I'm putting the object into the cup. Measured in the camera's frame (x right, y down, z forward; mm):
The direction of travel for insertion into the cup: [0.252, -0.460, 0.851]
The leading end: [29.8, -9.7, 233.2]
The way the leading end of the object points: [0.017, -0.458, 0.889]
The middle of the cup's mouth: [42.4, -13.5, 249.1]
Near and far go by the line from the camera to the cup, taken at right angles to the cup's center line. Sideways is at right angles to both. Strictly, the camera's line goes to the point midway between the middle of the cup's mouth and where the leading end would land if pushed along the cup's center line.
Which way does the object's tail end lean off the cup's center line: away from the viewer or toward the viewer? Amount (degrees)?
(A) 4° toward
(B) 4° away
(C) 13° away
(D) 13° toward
A
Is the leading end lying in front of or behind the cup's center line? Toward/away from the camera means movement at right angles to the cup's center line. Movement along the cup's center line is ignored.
In front
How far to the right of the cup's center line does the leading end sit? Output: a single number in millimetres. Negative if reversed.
-8.8
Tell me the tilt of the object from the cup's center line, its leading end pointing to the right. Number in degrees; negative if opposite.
-13
